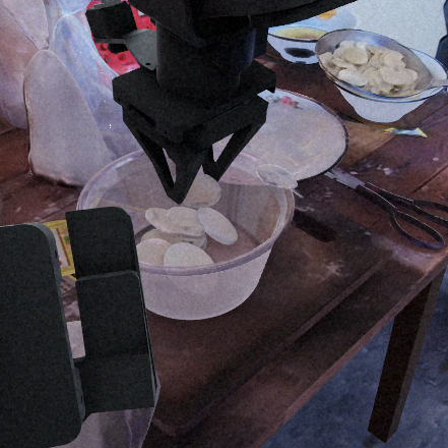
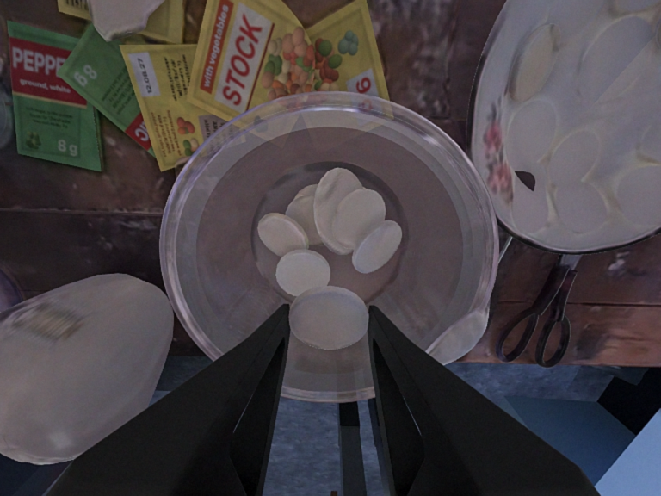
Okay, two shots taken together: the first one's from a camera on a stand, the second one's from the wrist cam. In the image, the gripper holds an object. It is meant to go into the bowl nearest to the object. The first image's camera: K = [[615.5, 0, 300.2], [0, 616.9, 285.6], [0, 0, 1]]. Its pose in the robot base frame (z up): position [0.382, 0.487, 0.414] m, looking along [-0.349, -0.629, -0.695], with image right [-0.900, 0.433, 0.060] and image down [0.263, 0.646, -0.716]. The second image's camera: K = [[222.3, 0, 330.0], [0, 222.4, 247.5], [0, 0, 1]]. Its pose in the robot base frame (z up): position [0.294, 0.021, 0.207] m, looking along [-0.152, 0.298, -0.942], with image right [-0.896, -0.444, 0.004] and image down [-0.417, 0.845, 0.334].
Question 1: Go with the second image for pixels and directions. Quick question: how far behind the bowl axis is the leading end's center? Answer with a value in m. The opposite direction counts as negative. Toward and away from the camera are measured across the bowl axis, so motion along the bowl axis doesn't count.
+0.0104
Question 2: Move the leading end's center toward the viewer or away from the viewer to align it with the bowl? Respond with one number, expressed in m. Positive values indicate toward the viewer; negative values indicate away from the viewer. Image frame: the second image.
+0.0104
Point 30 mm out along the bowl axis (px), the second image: [330, 321]
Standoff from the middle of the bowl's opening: 0.0124 m
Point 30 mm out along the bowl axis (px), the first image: [185, 168]
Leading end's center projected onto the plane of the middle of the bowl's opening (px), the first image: [196, 203]
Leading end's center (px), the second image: [329, 315]
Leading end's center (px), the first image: [195, 191]
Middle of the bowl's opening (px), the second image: [330, 285]
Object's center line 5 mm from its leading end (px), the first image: [195, 187]
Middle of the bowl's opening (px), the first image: [187, 198]
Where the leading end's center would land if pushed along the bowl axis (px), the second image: [329, 302]
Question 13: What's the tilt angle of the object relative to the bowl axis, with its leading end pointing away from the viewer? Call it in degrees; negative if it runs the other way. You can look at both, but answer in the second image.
-11.4
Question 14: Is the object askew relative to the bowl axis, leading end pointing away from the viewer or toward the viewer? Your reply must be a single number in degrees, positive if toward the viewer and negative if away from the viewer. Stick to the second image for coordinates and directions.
+11.4
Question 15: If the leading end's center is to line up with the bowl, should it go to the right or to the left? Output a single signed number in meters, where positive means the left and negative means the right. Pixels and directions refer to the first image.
+0.0065
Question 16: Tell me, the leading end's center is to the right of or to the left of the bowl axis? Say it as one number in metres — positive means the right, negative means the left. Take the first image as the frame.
+0.0065
